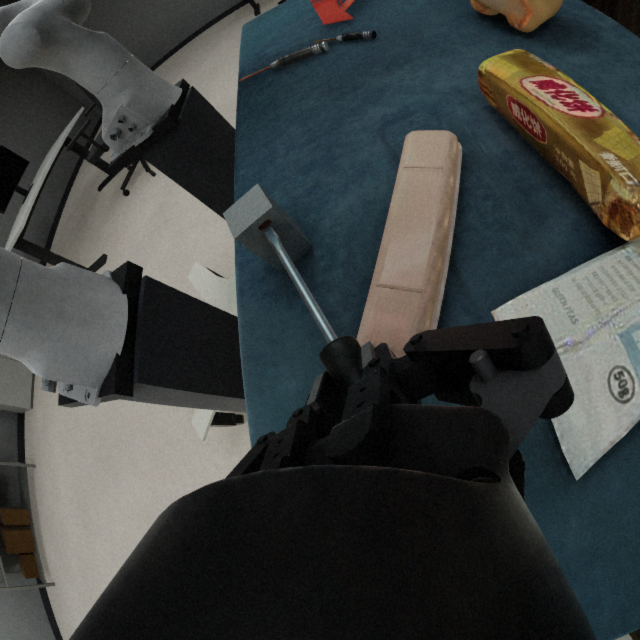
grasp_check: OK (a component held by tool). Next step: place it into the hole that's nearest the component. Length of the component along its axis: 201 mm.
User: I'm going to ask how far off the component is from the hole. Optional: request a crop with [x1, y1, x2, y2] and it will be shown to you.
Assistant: [230, 180, 330, 280]
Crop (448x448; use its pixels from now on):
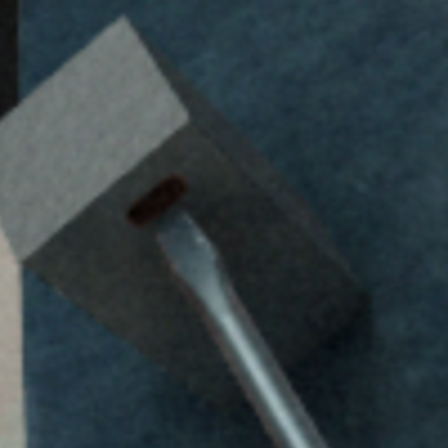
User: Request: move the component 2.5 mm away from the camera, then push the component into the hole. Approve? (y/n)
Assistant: No. That move goes the wrong way. Shift the component 2.5 mm towards the camera. Then slide it straight in.
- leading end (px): [169, 220]
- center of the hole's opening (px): [156, 201]
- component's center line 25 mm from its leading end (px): [229, 320]
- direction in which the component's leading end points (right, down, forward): [-0.45, -0.76, 0.47]
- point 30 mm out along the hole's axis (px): [226, 323]
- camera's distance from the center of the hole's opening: 23.3 cm
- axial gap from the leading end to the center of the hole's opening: 2.8 mm
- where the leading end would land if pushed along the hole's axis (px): [163, 210]
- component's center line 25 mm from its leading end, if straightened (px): [227, 322]
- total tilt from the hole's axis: 1 degree
